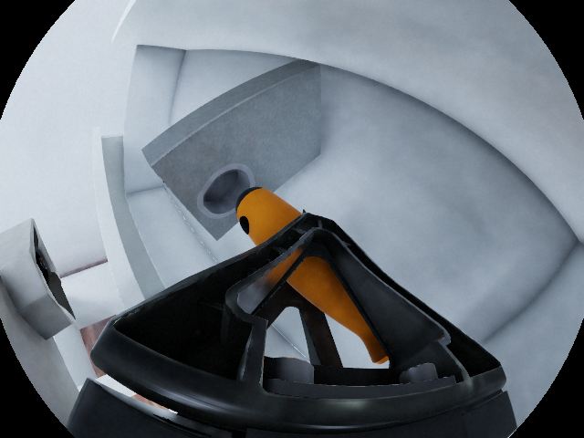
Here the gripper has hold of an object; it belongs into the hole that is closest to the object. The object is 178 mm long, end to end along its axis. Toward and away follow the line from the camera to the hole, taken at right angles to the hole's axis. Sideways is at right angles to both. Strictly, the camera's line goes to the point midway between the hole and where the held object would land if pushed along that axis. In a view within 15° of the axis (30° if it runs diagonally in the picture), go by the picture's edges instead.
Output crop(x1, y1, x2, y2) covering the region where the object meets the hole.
crop(180, 120, 390, 330)
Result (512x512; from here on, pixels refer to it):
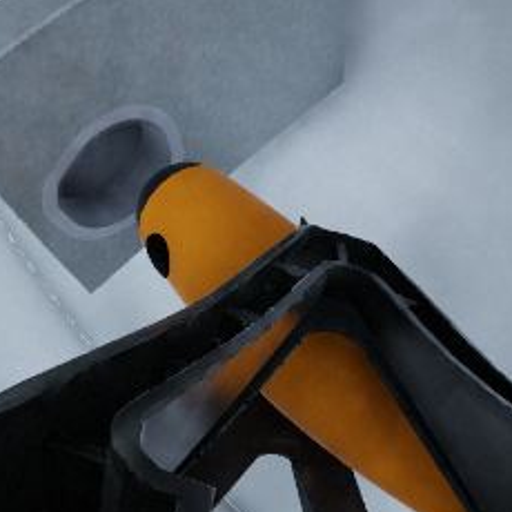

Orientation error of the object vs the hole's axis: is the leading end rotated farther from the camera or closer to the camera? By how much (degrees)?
farther, 7°

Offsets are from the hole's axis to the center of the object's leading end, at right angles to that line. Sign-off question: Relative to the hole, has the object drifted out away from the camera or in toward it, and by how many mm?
Out away from the camera, 3.6 mm

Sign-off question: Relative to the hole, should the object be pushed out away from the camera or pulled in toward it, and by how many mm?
In toward the camera, 3.6 mm

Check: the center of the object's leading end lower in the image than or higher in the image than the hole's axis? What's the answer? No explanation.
higher

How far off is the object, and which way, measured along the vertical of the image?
4.6 mm toward the top

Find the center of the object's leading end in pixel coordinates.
[170, 196]

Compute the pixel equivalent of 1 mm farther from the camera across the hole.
2.9

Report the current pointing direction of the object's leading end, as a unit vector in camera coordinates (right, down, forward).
[-0.64, -0.57, 0.51]

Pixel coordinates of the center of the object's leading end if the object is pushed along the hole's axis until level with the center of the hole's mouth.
[139, 168]

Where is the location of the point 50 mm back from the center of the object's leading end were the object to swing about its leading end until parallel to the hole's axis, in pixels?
[344, 352]
